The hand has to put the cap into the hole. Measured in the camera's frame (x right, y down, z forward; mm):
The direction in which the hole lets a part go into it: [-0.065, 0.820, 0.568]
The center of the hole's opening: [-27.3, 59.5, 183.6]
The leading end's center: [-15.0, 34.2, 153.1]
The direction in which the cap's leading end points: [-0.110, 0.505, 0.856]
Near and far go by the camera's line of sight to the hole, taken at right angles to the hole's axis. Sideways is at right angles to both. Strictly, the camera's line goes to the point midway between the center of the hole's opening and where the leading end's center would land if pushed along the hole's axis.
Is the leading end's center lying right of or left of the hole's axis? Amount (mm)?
right, 9 mm

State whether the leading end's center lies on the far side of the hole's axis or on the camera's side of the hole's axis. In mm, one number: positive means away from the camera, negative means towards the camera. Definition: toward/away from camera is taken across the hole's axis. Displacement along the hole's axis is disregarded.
-12

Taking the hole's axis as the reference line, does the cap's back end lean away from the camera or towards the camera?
towards
